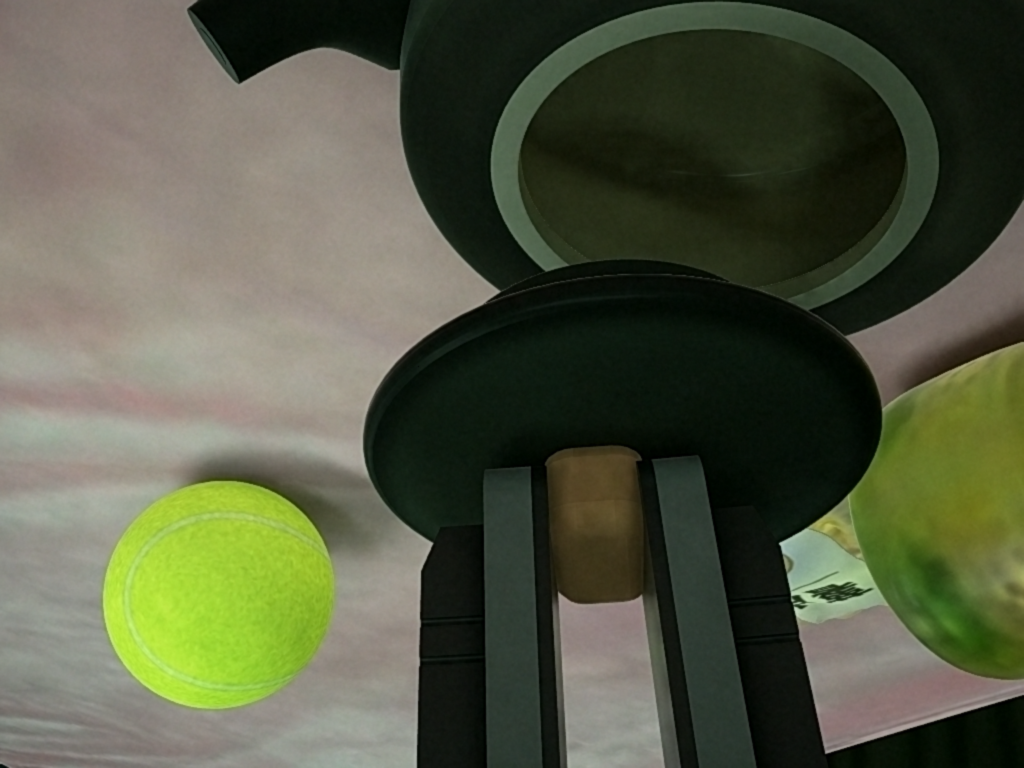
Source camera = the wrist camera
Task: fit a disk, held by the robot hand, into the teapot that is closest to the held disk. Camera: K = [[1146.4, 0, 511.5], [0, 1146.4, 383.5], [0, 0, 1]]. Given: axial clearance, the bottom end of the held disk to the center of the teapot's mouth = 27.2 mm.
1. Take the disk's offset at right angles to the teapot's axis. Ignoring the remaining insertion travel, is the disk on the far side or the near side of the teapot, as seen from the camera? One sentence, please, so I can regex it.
It is on the far side.
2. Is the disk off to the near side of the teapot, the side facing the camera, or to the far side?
far
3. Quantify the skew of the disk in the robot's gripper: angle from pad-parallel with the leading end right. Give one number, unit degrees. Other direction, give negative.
1.4
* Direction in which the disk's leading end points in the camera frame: [-0.01, -0.80, 0.60]
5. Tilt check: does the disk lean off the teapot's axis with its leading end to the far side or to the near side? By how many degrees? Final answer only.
Far side, 1.4°
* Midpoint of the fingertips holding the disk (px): (599, 558)
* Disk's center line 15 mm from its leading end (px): (621, 475)
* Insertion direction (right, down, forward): [0.13, -0.81, 0.57]
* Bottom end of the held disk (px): (612, 373)
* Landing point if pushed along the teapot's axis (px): (629, 215)
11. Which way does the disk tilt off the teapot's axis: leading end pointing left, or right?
Left
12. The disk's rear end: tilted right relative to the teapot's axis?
Yes
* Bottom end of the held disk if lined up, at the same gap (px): (699, 351)
